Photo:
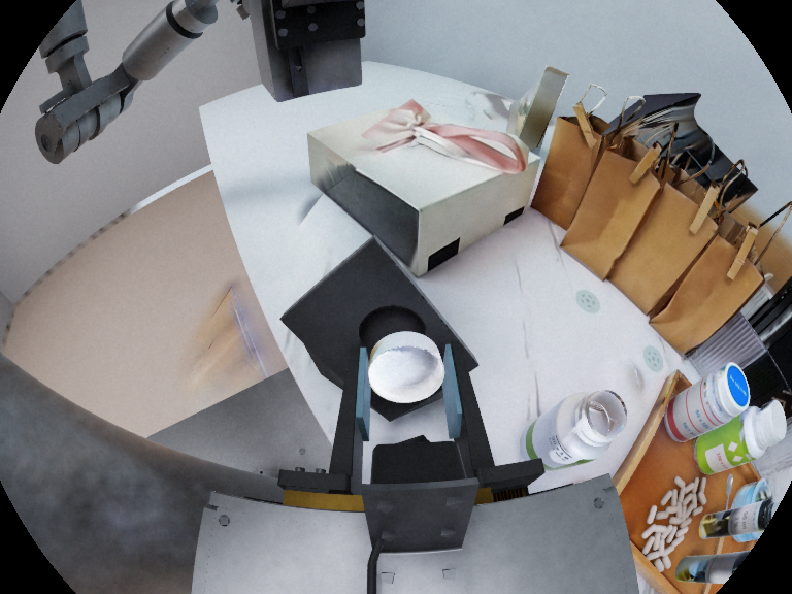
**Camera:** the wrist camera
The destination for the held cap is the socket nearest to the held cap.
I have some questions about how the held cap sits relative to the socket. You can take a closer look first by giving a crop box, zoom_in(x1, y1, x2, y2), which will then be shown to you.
zoom_in(320, 260, 480, 420)
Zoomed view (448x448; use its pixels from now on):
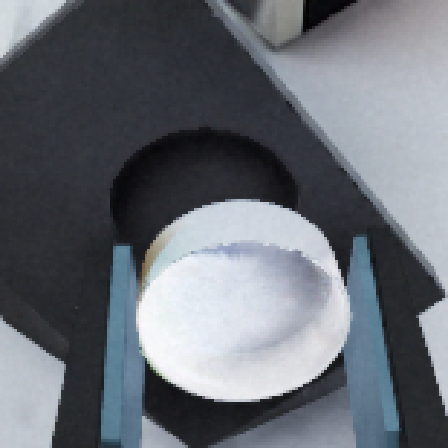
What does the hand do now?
Tilt the held cap's tail end 6.3 degrees toward the viewer, pivoting on its leading end. Move the held cap 6.3 mm to the left and 6.2 mm toward the viewer. Then slide it straight in.
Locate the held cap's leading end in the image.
(239, 280)
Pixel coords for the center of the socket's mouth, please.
(203, 219)
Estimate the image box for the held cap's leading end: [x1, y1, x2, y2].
[140, 199, 336, 351]
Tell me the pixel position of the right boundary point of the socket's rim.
(301, 212)
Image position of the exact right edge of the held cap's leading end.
(337, 274)
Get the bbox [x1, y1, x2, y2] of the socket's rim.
[106, 129, 301, 299]
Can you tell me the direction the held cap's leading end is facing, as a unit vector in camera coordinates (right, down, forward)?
[-0.02, -0.45, 0.89]
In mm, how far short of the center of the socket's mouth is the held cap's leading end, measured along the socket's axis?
14.6 mm
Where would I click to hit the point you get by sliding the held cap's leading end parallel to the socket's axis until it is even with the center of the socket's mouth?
(235, 243)
